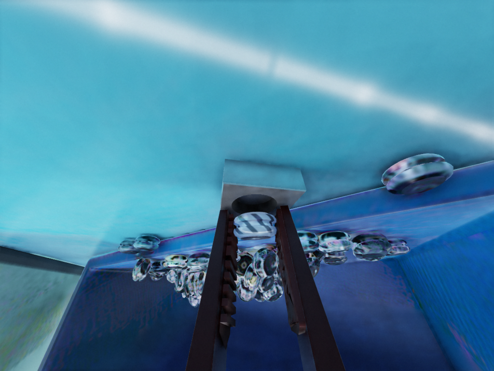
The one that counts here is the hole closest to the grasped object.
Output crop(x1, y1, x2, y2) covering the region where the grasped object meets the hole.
crop(200, 160, 300, 260)
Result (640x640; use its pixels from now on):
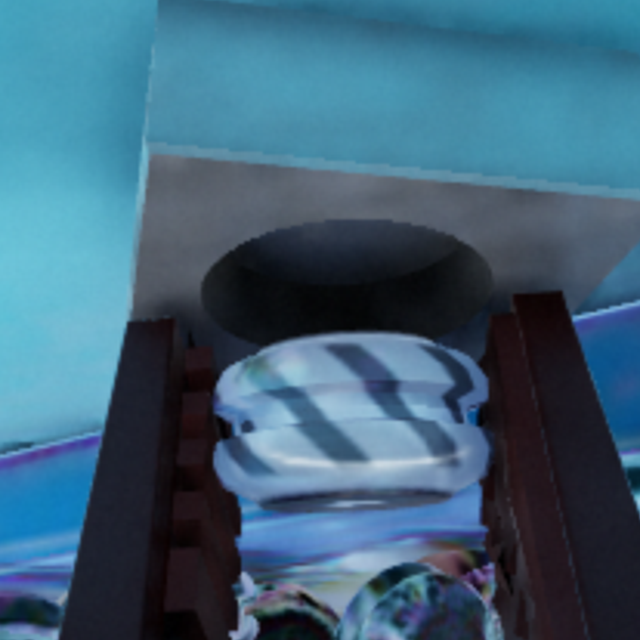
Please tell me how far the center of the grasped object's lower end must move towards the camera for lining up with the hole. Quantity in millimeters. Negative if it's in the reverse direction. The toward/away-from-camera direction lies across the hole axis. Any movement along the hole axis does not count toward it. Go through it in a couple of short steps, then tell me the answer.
Leading end at (346, 352), hole at (346, 296)
Gap along the axis ≈ 2.3 mm
Pushed straight in, it lands at (345, 327)
Its miss has a component of 31.3 px farther from the camera
Scale that way ≈ 5.45 px/mm
Offset = 31.3 / 5.45 = 5.7 mm
Answer: 5.7
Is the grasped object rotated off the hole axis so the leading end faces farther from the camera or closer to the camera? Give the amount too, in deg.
11 degrees closer
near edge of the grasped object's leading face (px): (344, 322)
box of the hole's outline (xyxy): [200, 219, 493, 356]
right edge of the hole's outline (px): (493, 289)
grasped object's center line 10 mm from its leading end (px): (354, 477)
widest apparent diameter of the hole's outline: 294 px
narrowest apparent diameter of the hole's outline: 136 px
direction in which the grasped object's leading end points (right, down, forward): [-0.04, -0.91, 0.41]
